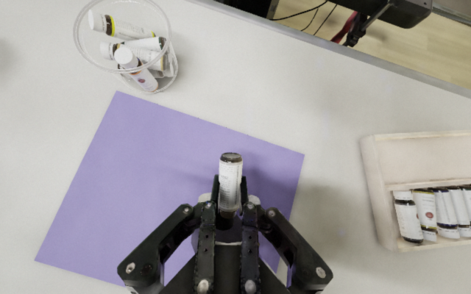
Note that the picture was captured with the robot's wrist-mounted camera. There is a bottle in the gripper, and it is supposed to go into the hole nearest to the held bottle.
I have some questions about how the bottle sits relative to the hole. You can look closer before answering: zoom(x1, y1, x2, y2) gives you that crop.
zoom(160, 130, 290, 260)
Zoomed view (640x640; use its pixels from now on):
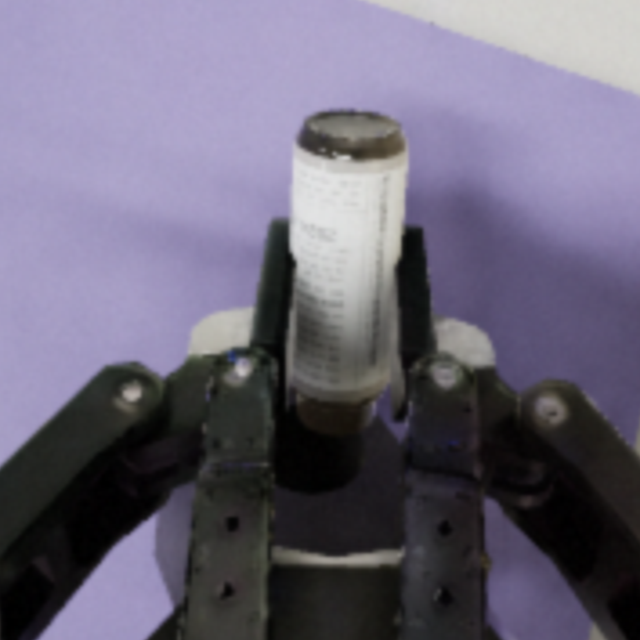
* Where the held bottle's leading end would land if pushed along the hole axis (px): (329, 448)
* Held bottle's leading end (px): (336, 408)

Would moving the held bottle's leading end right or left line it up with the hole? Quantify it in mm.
Left, 5.1 mm

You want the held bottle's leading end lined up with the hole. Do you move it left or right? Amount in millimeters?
Left, 5.1 mm

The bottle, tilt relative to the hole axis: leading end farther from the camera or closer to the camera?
Closer

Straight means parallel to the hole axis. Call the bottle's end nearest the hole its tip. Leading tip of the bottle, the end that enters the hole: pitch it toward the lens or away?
Away
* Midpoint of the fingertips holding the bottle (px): (344, 251)

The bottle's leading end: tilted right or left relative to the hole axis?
Right

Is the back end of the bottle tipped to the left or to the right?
left
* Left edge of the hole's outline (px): (250, 435)
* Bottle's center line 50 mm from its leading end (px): (347, 211)
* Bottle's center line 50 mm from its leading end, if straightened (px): (370, 219)
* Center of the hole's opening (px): (307, 445)
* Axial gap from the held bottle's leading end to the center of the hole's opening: 11.7 mm
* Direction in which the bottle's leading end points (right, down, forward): [-0.06, 0.97, 0.25]
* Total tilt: 7°
